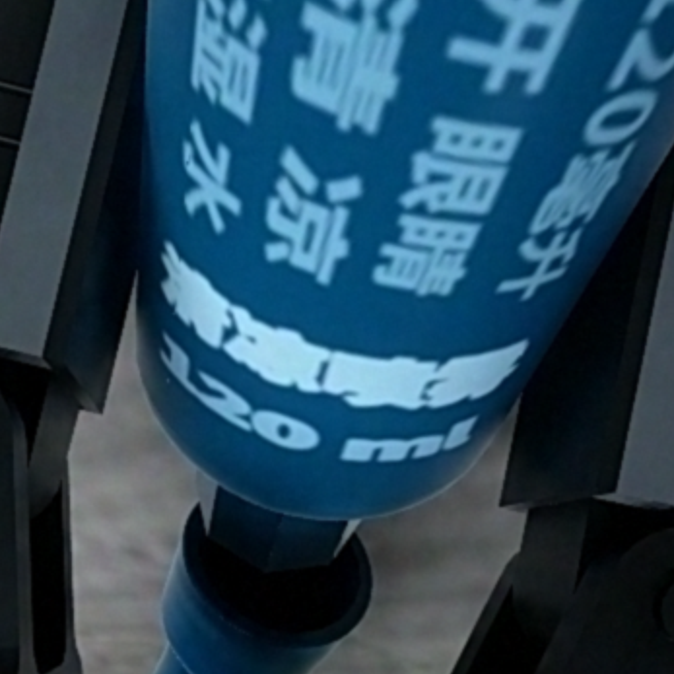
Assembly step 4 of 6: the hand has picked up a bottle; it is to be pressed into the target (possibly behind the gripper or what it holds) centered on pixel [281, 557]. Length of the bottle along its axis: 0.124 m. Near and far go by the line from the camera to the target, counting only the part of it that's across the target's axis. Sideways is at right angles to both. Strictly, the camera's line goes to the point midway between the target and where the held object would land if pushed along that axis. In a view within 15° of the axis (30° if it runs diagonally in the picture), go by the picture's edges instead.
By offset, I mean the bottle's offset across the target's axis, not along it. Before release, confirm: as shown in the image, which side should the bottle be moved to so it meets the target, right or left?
Right
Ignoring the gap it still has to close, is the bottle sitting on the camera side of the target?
No
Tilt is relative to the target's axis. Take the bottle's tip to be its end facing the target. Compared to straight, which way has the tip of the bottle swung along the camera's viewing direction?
Away from the camera
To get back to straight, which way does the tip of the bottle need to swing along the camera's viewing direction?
Toward the camera
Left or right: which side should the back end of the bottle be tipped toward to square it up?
Right
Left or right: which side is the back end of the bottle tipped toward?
Left
